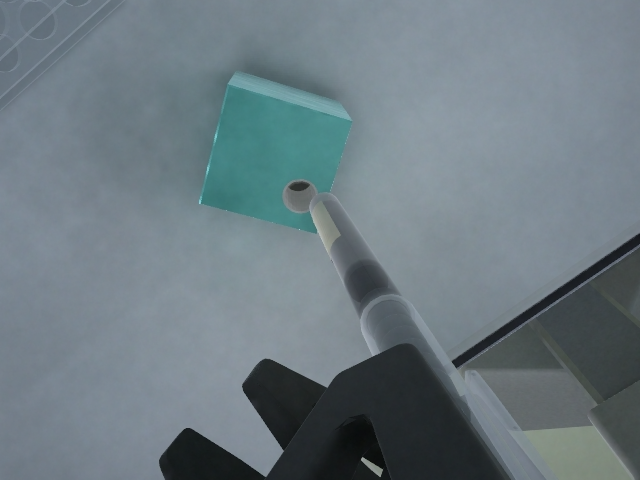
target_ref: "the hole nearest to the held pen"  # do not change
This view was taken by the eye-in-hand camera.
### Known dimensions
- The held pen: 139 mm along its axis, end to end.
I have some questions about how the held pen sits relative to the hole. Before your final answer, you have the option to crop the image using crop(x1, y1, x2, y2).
crop(270, 130, 390, 250)
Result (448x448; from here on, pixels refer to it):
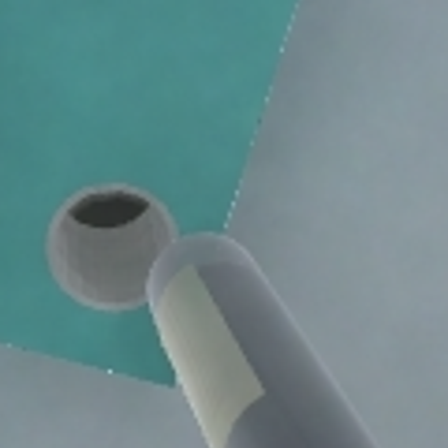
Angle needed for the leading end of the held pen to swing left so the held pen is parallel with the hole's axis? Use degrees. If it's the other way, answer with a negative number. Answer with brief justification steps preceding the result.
Leading end at (198, 279)
30 mm back along its center line: (261, 390)
If it were straight, that would be at (229, 407)
The difference has a component of 34.8 px right
At about 13.77 px/mm, that's 34.8 / 13.77 = 2.5 mm
Its rear end leans asin(2.5 / 30) = 5° that way, so its leading end points left
=> -5
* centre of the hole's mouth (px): (114, 247)
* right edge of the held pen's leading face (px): (249, 268)
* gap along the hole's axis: 11.9 mm
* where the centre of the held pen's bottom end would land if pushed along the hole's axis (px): (188, 238)
